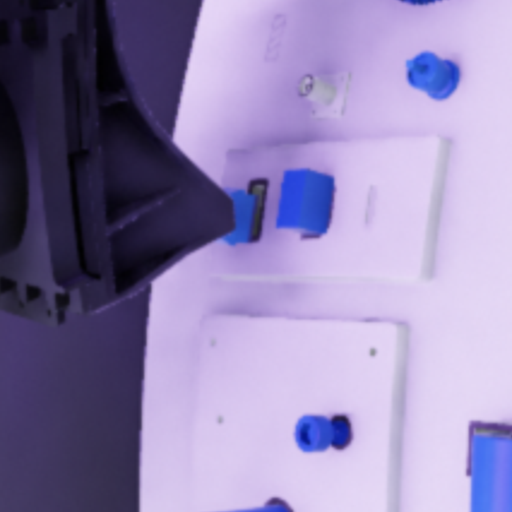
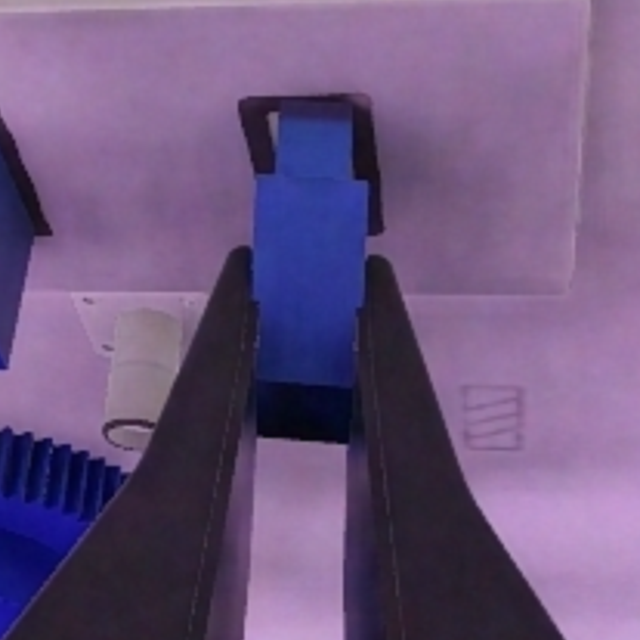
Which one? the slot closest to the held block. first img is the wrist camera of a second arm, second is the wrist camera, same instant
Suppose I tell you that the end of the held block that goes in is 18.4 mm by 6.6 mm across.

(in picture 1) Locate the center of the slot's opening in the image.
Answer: (254, 210)
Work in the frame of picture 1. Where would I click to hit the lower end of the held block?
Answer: (249, 218)
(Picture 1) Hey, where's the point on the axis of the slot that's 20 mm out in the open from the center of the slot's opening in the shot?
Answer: (219, 202)
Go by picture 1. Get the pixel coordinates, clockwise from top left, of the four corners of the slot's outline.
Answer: (252, 185), (264, 184), (256, 235), (244, 235)
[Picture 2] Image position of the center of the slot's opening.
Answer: (315, 170)
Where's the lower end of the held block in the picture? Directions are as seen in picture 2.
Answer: (313, 163)
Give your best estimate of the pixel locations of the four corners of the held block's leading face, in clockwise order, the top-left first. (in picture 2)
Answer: (279, 99), (352, 103), (344, 222), (277, 218)
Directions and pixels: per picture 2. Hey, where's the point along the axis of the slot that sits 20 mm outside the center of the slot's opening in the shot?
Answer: (307, 358)
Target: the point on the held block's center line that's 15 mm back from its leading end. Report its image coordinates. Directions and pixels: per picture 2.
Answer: (306, 299)
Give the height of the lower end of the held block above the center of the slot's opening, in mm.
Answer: 1.6
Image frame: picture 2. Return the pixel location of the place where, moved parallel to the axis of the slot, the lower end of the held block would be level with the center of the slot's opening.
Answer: (314, 149)
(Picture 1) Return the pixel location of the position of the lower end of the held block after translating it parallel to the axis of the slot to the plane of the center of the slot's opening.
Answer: (252, 219)
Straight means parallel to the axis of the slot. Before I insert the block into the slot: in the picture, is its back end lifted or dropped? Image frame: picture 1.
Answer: Dropped
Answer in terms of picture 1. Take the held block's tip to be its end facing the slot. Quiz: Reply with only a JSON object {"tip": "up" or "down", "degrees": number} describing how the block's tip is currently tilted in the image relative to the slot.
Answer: {"tip": "up", "degrees": 4}
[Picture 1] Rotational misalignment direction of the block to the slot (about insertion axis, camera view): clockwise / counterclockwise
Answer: clockwise
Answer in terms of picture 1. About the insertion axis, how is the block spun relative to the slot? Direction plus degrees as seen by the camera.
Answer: CW 7°
